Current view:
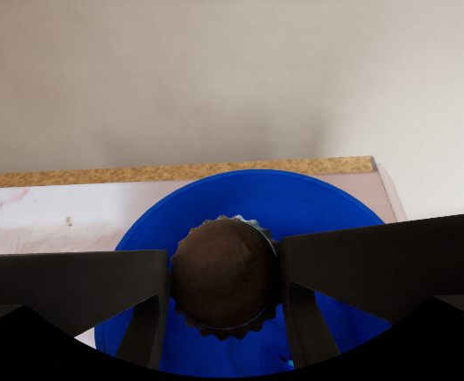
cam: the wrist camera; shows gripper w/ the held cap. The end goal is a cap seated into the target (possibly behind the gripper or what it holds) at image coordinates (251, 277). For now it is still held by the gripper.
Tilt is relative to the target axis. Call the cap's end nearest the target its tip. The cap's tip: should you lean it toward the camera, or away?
toward
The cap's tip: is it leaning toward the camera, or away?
away
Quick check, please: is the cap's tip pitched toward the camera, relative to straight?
No
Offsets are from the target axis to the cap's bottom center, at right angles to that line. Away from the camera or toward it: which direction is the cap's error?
Toward the camera.
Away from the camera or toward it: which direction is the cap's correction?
Away from the camera.
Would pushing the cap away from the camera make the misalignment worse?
No
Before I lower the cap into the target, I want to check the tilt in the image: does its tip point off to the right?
Yes
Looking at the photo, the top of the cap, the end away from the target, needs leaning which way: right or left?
right
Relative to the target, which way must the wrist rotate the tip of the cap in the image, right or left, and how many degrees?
Left, 8 degrees
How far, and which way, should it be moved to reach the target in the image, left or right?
7.0 mm right
